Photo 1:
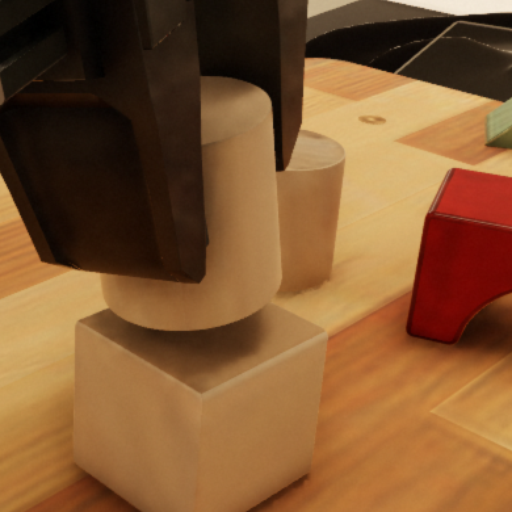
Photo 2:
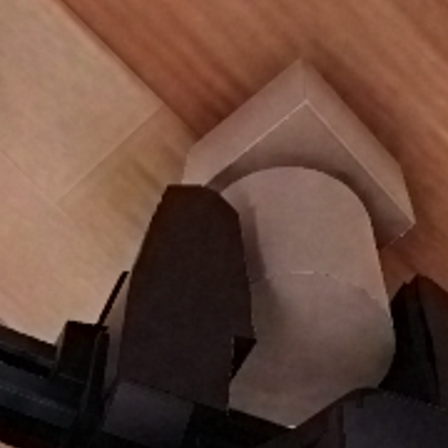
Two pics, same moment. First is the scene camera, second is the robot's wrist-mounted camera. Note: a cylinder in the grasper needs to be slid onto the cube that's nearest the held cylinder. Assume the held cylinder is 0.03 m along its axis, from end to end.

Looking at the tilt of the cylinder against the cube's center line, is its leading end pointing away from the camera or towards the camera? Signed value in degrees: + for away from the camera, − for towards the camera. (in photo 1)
4
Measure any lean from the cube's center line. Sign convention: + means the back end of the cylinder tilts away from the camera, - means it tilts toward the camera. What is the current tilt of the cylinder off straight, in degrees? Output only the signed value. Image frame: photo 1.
-4
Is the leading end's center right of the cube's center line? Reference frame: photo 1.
No
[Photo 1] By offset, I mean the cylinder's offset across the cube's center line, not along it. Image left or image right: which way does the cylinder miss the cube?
Image left
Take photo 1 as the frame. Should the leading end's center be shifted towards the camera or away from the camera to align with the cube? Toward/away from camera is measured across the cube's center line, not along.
Towards
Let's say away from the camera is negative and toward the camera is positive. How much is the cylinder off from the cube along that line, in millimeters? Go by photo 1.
-1.8 mm
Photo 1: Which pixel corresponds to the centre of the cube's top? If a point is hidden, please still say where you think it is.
[201, 323]
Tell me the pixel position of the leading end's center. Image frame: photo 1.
[191, 282]
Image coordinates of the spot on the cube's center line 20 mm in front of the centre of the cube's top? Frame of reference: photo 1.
[209, 210]
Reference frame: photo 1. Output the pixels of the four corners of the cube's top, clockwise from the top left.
[71, 318], [201, 265], [331, 329], [201, 395]
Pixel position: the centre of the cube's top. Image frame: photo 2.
[297, 215]
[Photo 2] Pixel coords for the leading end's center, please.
[285, 241]
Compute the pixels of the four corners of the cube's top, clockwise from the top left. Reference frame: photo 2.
[174, 205], [306, 98], [418, 224], [288, 323]
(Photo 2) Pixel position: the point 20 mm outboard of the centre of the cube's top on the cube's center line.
[299, 266]
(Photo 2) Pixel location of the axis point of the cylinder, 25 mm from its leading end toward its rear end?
[294, 333]
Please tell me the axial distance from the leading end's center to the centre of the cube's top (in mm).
6.5 mm
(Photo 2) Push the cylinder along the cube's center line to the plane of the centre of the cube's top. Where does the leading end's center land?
[285, 225]
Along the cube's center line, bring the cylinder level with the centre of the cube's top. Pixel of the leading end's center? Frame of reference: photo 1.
[189, 317]
